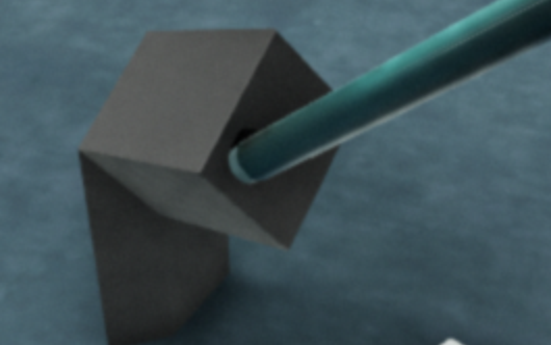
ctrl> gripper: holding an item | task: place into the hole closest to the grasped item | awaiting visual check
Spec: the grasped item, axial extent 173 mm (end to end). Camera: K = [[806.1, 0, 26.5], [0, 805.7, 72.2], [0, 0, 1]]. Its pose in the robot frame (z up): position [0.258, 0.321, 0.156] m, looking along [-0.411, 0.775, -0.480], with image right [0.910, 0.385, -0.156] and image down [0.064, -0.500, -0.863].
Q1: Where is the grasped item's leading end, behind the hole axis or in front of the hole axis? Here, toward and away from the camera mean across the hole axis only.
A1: In front
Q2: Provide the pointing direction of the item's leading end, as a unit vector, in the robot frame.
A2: [-0.73, 0.17, -0.67]
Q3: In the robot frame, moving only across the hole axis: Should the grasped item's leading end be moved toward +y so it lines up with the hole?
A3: Yes
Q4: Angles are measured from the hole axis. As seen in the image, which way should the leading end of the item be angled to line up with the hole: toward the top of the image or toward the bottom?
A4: top
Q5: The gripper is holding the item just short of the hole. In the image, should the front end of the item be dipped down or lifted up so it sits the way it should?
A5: up
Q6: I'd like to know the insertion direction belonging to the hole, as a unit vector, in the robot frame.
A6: [-0.81, 0.49, -0.31]
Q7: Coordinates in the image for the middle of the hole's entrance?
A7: (248, 149)
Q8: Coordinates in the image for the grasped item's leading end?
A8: (240, 166)
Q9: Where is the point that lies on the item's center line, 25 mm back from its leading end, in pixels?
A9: (357, 106)
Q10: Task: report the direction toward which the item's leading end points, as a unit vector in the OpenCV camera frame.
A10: [-0.49, 0.45, 0.75]
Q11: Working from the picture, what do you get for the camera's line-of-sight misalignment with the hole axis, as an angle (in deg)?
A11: 46
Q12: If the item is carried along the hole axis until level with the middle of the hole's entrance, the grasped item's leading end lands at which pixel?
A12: (230, 165)
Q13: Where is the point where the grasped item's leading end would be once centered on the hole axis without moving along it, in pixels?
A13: (257, 151)
